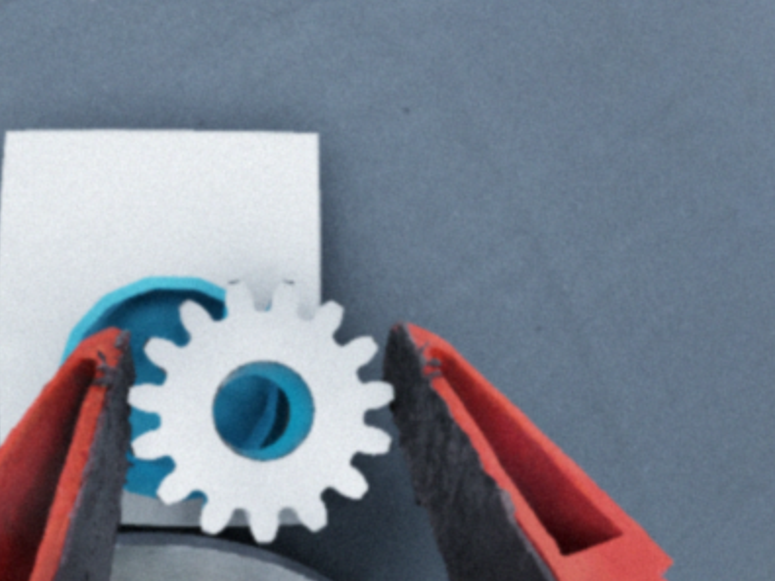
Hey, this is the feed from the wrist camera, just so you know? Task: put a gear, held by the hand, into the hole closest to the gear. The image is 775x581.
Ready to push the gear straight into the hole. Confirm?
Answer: No. Tilt the gear's rear end 14 degrees down in the image, pivoting on its leading end. Shift the gear 16 mm left and 2 mm up in the image. Then guide it straight in.
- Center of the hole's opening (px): (172, 392)
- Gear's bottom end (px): (251, 412)
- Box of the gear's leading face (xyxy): [144, 309, 356, 517]
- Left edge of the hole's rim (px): (68, 388)
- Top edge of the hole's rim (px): (172, 286)
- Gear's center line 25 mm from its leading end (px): (263, 410)
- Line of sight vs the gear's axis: 4 degrees
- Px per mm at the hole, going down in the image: 4.5
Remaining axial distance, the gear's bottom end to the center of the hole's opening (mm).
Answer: Hard to tell when looking along the axis: probably 2 to 15 mm. A side view would help.
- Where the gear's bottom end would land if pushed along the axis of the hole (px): (248, 402)
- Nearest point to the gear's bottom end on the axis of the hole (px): (169, 401)
